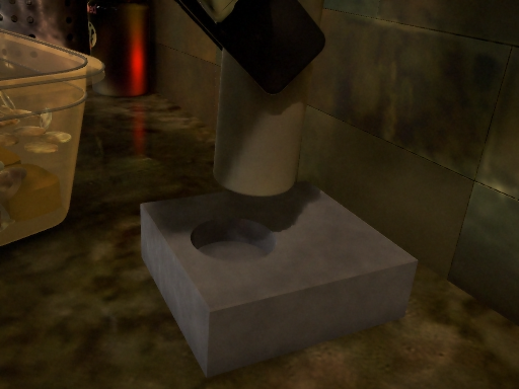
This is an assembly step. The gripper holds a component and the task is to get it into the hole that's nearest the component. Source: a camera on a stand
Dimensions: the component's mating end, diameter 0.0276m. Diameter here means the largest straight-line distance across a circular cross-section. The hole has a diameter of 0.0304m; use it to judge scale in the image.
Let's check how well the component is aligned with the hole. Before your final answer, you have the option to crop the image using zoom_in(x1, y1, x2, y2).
zoom_in(120, 40, 390, 310)
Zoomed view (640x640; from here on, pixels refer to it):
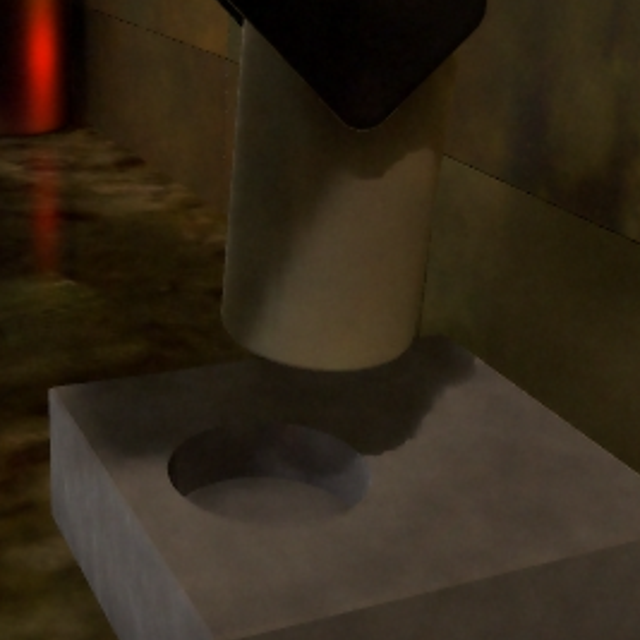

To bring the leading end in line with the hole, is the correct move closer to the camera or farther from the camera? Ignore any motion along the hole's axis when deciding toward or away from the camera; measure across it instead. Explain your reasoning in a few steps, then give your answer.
Leading end at (317, 325), hole at (270, 469)
Gap along the axis ≈ 22.4 mm
Pushed straight in, it lands at (306, 463)
Its miss has a component of 9.0 px farther from the camera
Scale that way ≈ 3.32 px/mm
Offset = 9.0 / 3.32 = 2.7 mm
So: Closer

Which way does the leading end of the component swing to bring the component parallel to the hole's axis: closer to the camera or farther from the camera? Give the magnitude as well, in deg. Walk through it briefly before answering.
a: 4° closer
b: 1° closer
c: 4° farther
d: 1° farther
Leading end at (317, 325)
20 mm back along its center line: (332, 194)
If it were straight, that would be at (327, 189)
The difference has a component of 3.2 px closer to the camera
At about 2.12 px/mm, that's 3.2 / 2.12 = 1.5 mm
Its back end leans asin(1.5 / 20) = 4° that way, so its leading end points farther from the camera
So: a

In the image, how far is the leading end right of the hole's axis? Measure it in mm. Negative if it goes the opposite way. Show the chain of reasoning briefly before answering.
Leading end at (317, 325), hole at (270, 469)
Gap along the axis ≈ 22.4 mm
Pushed straight in, it lands at (306, 463)
Its miss has a component of 35.6 px right
Scale that way ≈ 6.71 px/mm
Offset = 35.6 / 6.71 = 5.3 mm
So: +5.3

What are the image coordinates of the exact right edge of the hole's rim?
(372, 476)

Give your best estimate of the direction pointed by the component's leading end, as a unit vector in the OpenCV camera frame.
[-0.11, 0.87, 0.48]

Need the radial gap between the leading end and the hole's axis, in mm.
6.0
